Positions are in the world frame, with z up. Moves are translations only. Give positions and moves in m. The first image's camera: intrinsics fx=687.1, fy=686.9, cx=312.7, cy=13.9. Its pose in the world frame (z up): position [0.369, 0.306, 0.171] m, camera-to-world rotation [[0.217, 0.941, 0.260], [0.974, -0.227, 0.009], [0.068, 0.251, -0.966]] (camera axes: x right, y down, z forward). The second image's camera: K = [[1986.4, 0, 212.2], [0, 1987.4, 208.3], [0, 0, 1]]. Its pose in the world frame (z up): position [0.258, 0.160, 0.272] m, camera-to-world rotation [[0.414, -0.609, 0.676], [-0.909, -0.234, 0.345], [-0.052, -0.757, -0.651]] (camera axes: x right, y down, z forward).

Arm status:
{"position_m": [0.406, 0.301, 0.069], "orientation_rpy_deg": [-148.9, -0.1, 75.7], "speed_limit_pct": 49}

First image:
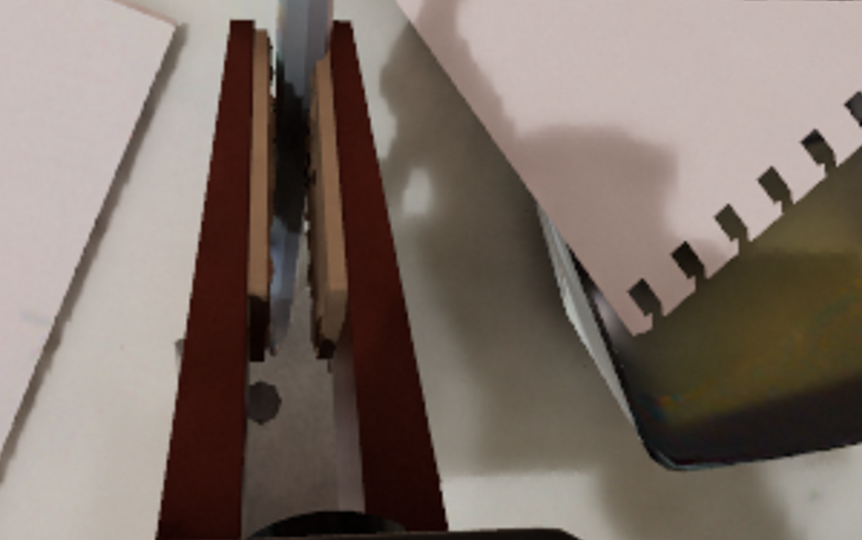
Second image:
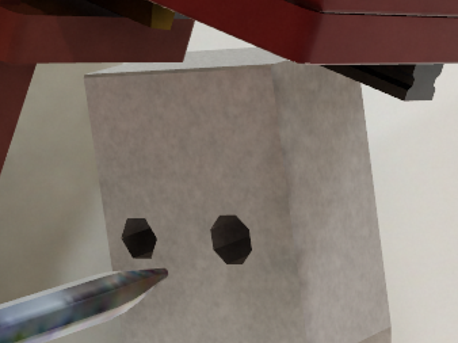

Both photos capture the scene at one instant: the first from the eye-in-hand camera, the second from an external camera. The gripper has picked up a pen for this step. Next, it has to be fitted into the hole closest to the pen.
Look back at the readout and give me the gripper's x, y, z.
[0.406, 0.301, 0.069]

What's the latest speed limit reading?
49%

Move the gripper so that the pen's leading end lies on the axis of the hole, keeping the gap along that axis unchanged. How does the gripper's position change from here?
[0.001, -0.003, 0.003]

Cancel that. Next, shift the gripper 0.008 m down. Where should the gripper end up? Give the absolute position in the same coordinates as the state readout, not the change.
[0.406, 0.301, 0.061]
